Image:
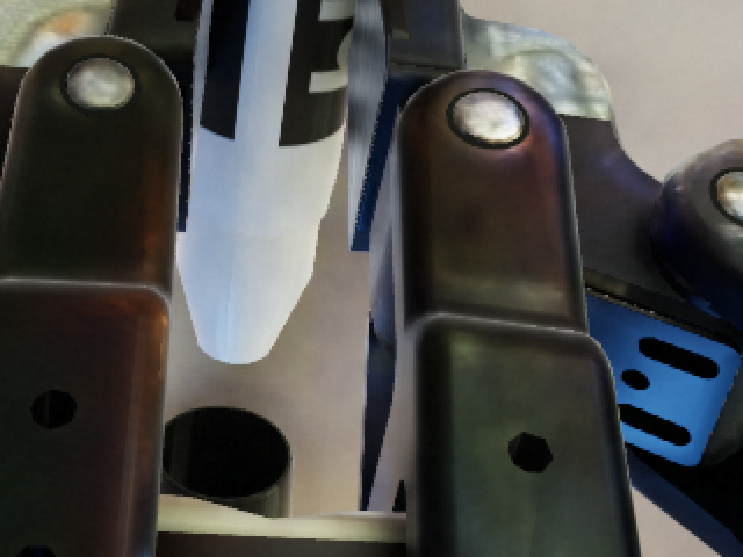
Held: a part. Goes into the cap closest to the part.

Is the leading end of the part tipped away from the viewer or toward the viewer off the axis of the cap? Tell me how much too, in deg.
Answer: away, 1°
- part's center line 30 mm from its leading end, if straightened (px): [263, 89]
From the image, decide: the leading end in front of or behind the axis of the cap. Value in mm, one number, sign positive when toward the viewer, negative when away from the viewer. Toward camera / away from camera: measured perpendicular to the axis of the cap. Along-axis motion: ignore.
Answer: +1.5
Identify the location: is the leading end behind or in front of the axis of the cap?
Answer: in front
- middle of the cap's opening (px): [223, 451]
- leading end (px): [234, 339]
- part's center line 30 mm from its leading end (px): [265, 91]
